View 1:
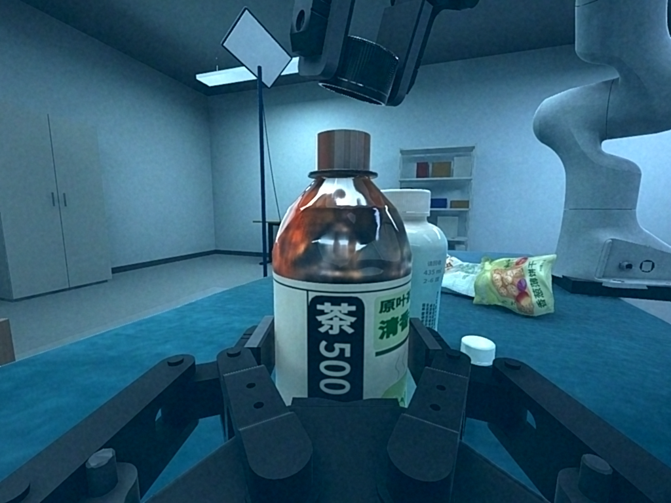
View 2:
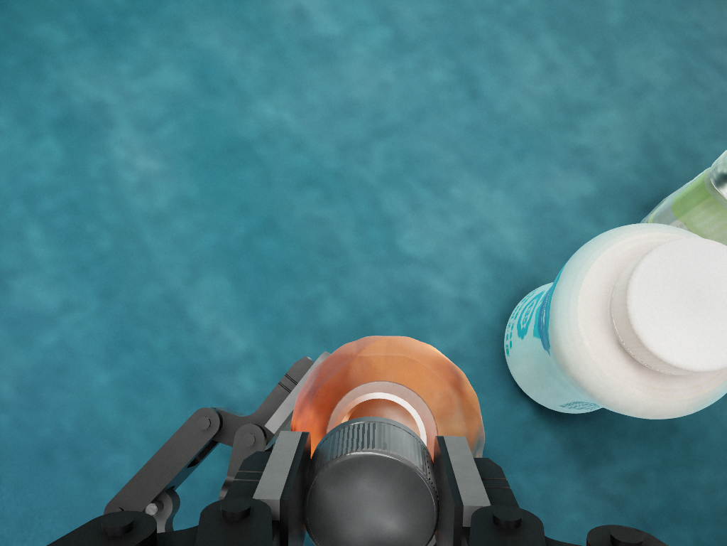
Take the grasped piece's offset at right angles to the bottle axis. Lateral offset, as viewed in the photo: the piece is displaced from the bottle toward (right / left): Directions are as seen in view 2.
Left

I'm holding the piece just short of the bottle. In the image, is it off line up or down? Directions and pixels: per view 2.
down

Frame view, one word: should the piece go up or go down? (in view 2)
up

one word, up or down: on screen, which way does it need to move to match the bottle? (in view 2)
up

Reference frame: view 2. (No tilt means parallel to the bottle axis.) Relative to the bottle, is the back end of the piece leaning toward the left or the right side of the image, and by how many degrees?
Toward the right side, 2 degrees

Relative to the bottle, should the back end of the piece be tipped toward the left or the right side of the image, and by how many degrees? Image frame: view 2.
Toward the left side, 2 degrees

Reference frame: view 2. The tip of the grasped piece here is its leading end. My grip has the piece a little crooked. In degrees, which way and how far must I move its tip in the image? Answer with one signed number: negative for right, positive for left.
-2°

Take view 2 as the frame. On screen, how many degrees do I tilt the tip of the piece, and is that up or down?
22°, down
